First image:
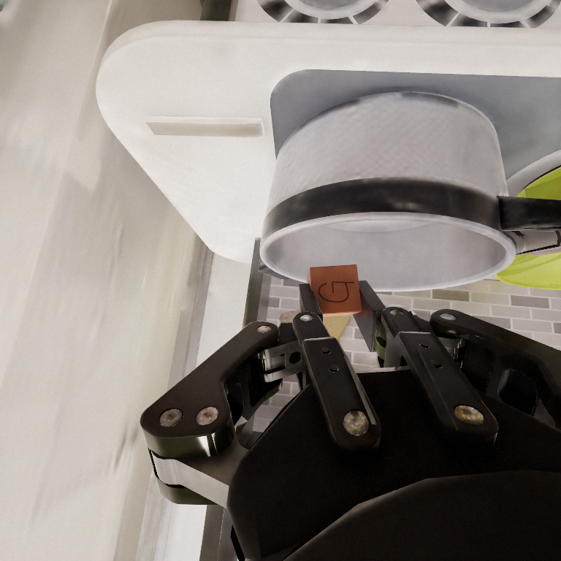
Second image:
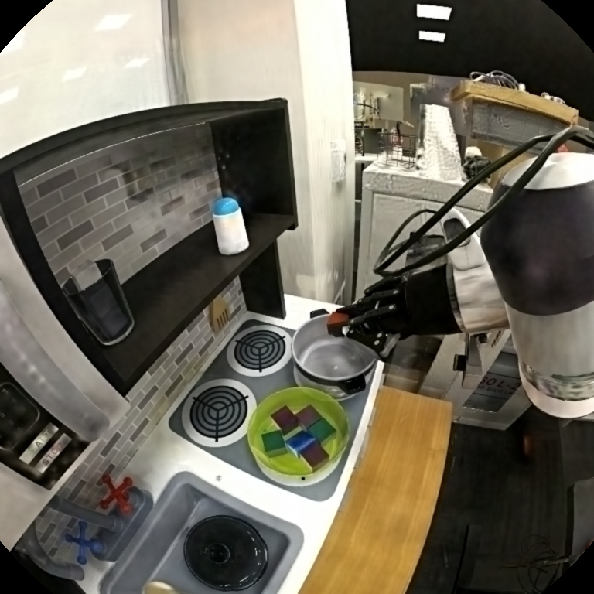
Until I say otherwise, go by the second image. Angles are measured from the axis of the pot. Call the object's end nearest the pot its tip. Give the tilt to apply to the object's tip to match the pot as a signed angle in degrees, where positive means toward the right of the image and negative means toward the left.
-5.2°
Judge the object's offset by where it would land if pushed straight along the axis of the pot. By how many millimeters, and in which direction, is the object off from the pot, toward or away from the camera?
22.6 mm away from the camera
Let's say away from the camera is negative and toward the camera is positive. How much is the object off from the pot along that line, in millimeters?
-22.6 mm
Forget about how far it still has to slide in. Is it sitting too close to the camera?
No
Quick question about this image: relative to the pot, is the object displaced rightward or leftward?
It's displaced rightward.
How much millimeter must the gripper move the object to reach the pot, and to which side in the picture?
4.8 mm to the left
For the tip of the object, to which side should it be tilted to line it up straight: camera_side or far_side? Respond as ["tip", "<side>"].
["tip", "camera_side"]
